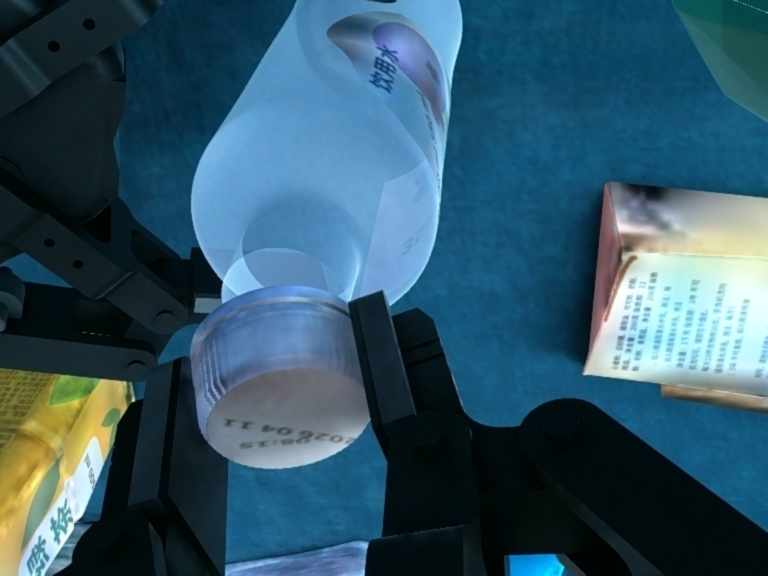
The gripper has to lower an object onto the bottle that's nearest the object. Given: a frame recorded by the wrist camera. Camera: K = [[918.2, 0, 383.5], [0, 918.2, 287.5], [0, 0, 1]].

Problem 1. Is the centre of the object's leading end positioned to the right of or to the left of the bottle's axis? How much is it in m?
Right, 0.0018 m
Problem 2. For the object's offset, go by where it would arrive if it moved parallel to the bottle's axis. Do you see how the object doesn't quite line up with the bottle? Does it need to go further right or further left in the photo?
It needs to go further left.
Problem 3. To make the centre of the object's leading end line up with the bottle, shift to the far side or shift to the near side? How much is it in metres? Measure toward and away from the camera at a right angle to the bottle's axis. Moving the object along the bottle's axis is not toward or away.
Near side, 0.0037 m
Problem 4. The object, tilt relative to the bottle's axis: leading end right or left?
Left
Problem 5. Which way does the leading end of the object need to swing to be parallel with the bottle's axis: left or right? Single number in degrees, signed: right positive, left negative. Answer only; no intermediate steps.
21
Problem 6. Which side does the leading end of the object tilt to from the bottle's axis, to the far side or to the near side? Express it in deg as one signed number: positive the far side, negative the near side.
-7
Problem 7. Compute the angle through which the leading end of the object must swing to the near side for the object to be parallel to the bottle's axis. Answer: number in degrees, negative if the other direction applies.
-7
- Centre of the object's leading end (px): (278, 346)
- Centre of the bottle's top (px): (284, 302)
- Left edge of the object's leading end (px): (191, 340)
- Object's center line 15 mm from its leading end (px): (288, 408)
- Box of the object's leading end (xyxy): [190, 284, 363, 400]
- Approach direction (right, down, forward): [0.11, -0.53, 0.84]
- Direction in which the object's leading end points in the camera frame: [-0.20, -0.71, 0.68]
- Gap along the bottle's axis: 0.0087 m
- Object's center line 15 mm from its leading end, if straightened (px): (261, 396)
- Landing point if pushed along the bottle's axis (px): (287, 320)
